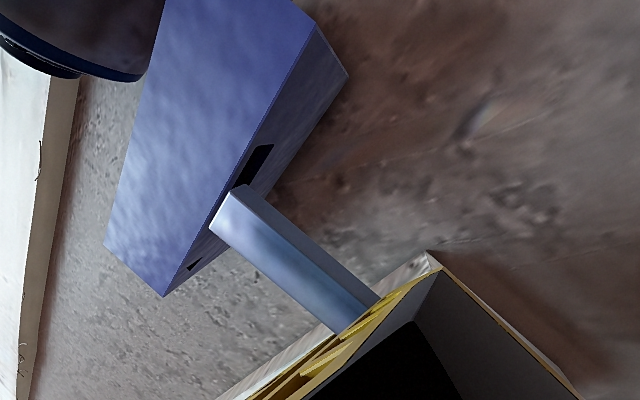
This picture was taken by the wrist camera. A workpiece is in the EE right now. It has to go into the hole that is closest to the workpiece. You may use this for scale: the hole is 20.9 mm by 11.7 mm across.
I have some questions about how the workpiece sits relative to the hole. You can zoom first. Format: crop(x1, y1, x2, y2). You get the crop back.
crop(90, 60, 430, 400)
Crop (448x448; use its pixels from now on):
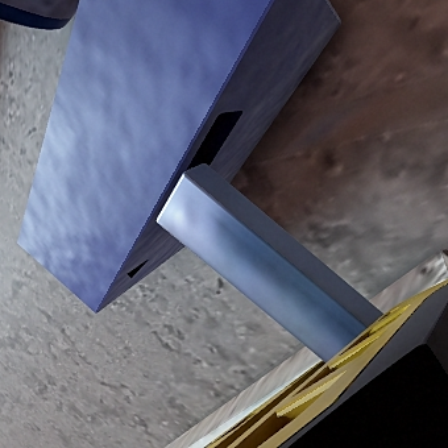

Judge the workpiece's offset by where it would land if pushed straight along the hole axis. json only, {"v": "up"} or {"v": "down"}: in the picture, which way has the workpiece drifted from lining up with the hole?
{"v": "down"}

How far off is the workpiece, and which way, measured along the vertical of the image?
14.2 mm toward the bottom
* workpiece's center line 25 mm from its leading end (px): (261, 260)
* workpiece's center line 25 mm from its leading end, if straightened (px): (259, 262)
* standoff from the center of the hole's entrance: 4.3 mm
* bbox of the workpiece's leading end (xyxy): [153, 160, 205, 221]

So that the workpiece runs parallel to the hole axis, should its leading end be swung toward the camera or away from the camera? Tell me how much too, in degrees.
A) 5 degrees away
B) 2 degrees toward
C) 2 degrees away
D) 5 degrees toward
C

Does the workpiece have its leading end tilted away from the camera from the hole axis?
no
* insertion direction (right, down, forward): [-0.75, -0.66, 0.01]
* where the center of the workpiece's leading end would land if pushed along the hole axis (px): (165, 179)

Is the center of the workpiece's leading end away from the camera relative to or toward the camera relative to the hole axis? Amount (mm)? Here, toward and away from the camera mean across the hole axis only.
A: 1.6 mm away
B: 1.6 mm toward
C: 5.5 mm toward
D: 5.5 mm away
C

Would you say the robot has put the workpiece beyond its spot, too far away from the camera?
No
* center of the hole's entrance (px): (213, 143)
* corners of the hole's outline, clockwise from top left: (219, 113), (244, 110), (209, 166), (182, 177)
